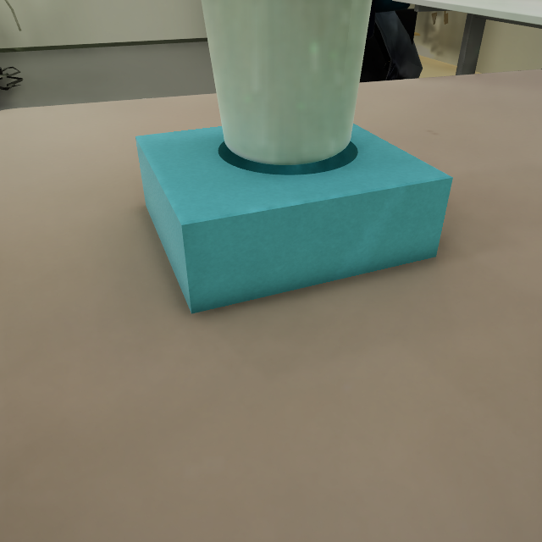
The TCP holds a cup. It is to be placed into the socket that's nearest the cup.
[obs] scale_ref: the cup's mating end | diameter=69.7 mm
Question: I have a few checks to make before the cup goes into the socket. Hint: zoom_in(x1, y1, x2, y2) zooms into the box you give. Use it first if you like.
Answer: zoom_in(180, 0, 430, 250)
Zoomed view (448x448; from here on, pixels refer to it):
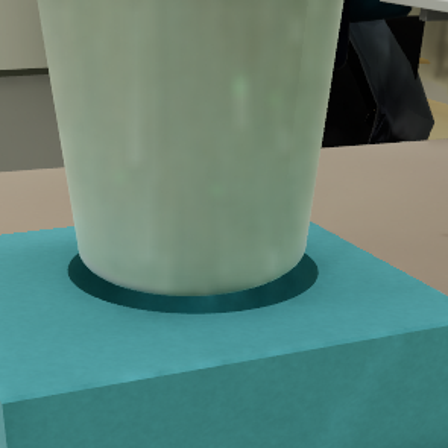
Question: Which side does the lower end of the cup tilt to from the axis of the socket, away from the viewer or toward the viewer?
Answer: away
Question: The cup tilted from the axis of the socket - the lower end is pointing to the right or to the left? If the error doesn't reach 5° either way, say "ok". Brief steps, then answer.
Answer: Lower end at [191, 250]
50 mm back along its center line: [190, 62]
If it were straight, that would be at [194, 59]
The difference has a component of 4.4 px to the left
At about 3.9 px/mm, that's 4.4 / 3.9 = 1.1 mm
Its back end leans asin(1.1 / 50) = 1° that way, so its lower end points to the right
So: ok
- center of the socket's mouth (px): [192, 266]
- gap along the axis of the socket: 4.6 mm
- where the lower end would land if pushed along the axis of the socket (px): [191, 265]
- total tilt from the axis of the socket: 5°
